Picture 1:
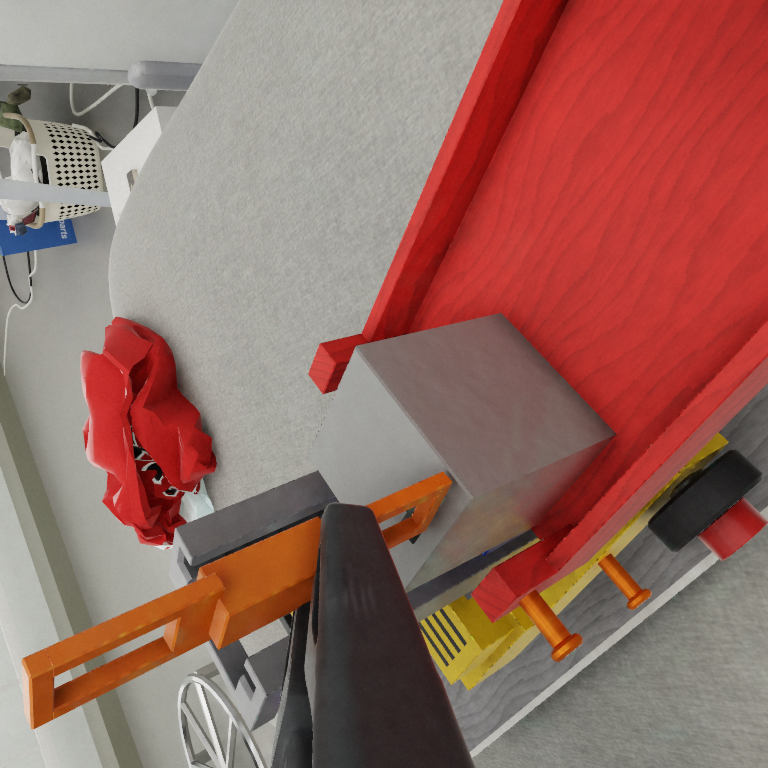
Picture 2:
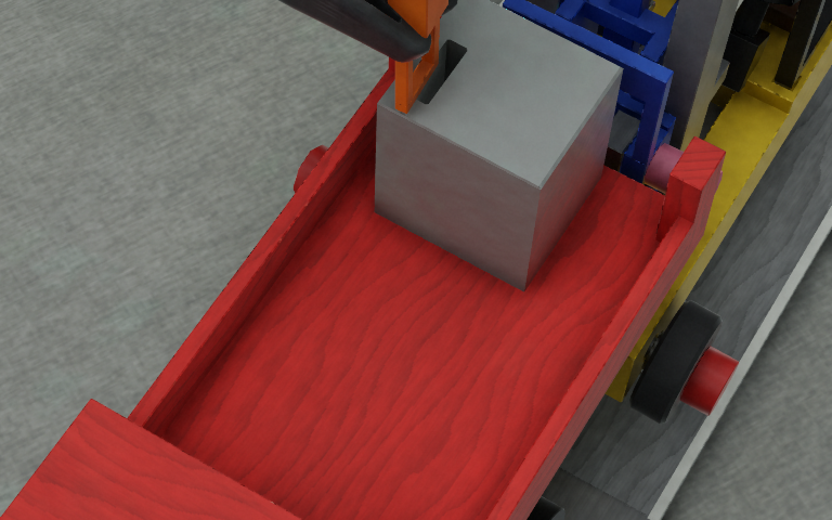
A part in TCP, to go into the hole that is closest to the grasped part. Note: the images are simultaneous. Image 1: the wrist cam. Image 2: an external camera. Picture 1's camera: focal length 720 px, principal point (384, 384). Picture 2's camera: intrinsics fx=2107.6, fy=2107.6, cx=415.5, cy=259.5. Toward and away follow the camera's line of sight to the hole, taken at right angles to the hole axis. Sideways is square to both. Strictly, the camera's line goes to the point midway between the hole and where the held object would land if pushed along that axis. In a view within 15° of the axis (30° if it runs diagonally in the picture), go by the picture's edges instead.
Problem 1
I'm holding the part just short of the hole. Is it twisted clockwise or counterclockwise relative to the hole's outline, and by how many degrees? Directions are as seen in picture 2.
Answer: Counterclockwise, 4 degrees.
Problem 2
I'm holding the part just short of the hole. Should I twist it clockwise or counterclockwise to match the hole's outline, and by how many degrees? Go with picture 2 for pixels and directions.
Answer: Clockwise, 4 degrees.
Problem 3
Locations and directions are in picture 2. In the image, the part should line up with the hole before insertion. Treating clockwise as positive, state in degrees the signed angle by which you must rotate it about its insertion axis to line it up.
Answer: +4°
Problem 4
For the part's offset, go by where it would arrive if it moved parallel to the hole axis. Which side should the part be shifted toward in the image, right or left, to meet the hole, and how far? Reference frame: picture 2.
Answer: Right, 4.3 mm
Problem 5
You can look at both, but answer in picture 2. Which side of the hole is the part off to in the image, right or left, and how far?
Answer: Left, 4.3 mm
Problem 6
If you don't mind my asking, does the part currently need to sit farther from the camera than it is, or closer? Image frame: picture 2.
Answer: farther
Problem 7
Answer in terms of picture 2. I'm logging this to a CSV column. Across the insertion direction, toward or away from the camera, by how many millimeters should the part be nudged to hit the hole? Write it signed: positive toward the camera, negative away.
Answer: -4.7
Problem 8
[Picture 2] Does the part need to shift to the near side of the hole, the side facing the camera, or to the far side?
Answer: far
